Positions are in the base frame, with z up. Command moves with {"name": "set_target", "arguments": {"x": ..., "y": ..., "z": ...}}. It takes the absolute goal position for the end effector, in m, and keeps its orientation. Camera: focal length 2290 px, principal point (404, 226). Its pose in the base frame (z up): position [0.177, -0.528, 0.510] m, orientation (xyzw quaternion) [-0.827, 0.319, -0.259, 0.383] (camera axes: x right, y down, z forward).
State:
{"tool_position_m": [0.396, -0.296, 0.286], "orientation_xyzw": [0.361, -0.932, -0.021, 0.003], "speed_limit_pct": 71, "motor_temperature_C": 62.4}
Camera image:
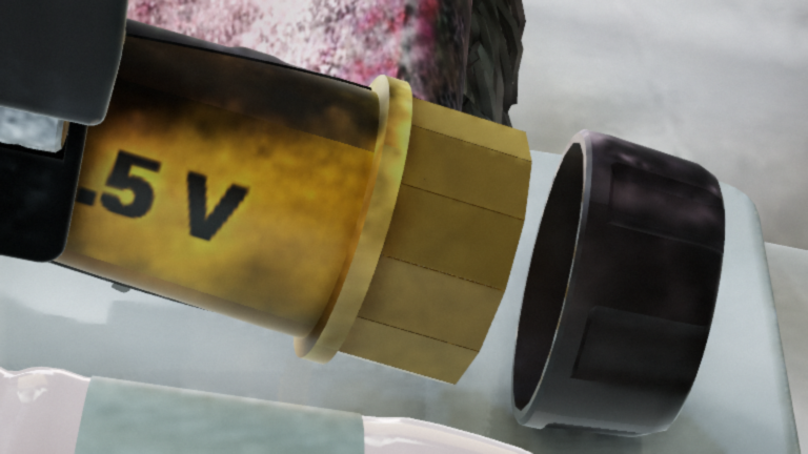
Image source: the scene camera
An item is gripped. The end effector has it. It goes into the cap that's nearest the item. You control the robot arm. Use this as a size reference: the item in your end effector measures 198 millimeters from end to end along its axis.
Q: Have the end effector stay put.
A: {"name": "set_target", "arguments": {"x": 0.396, "y": -0.296, "z": 0.286}}
